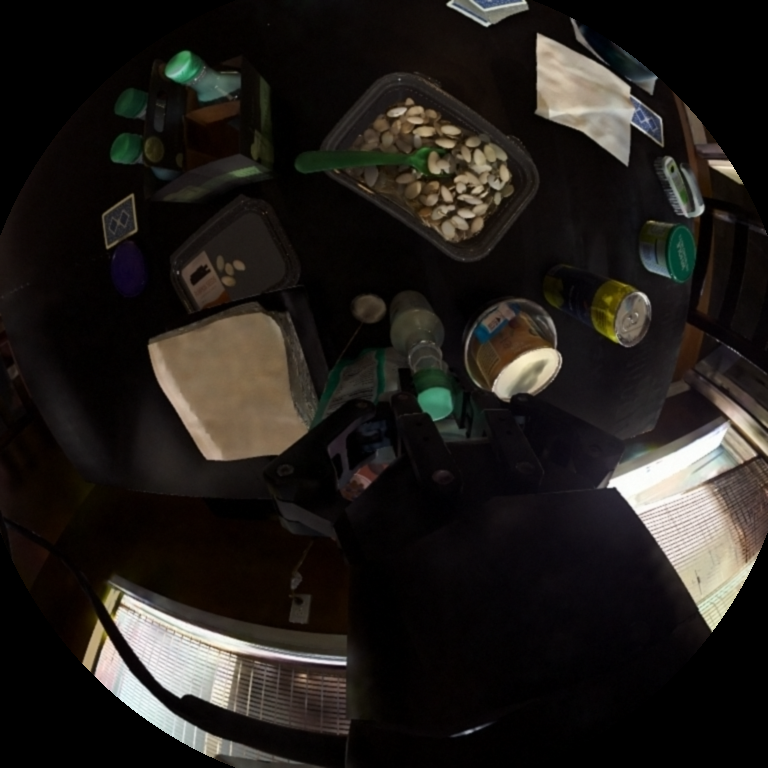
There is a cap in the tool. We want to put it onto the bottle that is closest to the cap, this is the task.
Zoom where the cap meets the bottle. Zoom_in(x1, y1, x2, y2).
zoom_in(370, 320, 470, 420)
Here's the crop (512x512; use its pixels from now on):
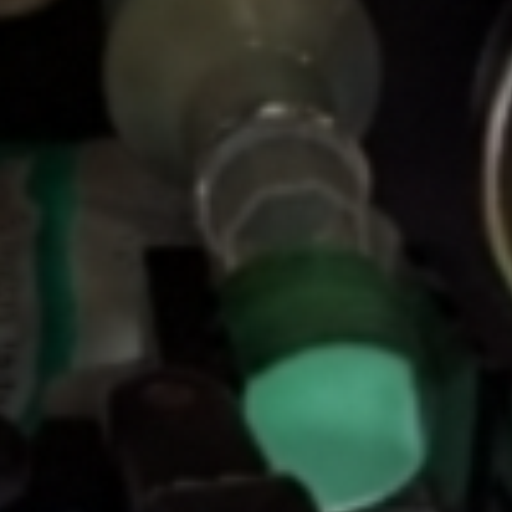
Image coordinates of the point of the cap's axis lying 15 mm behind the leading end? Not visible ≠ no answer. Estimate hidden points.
(323, 411)
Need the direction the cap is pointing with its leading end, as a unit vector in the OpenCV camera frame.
[-0.03, -0.56, 0.83]
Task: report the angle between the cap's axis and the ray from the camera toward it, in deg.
36 deg
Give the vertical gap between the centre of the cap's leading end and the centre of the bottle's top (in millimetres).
25.5 mm
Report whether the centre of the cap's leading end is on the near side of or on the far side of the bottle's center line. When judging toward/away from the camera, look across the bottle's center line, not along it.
near side
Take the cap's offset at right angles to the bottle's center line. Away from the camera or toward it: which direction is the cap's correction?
Away from the camera.
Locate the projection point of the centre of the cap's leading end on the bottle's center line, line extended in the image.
(326, 347)
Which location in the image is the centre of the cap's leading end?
(301, 332)
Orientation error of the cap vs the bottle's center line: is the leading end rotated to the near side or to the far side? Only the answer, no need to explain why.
near side
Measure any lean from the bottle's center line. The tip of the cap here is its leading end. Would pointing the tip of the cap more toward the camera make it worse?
Yes
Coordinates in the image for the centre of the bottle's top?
(297, 249)
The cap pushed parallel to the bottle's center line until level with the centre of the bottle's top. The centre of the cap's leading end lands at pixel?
(275, 236)
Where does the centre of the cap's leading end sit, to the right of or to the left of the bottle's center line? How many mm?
left, 2.3 mm
